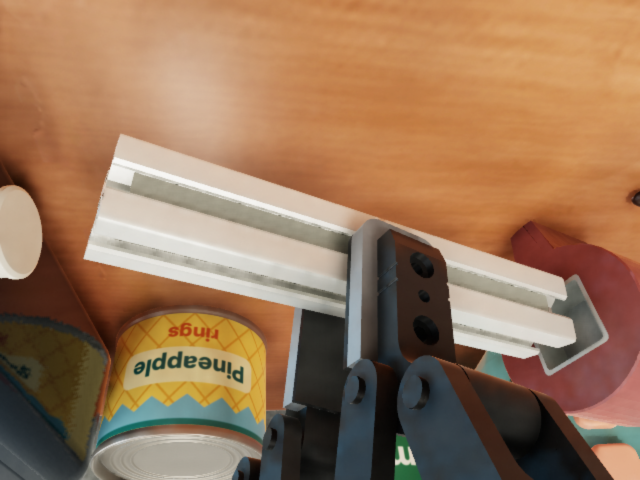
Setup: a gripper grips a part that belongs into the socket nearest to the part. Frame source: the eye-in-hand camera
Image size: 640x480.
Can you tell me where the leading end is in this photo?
(541, 318)
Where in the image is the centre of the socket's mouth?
(561, 324)
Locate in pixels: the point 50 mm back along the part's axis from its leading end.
(413, 283)
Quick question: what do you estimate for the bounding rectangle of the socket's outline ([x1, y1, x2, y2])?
[525, 278, 604, 371]
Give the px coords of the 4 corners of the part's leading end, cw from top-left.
(511, 298), (562, 275), (577, 341), (520, 359)
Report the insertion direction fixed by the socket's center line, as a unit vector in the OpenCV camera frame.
[0.88, 0.27, 0.40]
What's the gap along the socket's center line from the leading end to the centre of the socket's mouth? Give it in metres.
0.0118 m
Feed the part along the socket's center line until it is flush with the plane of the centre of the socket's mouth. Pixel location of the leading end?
(567, 326)
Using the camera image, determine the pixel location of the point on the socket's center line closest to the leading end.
(536, 317)
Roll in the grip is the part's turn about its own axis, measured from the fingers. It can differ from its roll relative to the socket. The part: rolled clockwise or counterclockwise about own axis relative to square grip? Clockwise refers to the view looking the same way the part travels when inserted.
clockwise
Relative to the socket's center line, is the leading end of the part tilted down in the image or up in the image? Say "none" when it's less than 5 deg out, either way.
none
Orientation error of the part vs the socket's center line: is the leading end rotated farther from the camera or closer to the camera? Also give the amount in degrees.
farther, 1 deg
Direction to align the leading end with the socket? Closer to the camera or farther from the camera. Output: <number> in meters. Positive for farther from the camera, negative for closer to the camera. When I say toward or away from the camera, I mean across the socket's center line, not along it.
0.0021
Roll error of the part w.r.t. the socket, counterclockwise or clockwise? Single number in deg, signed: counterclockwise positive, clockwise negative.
-14
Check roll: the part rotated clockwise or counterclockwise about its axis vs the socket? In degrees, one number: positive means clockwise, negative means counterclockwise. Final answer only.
14
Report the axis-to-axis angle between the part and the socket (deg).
1 deg
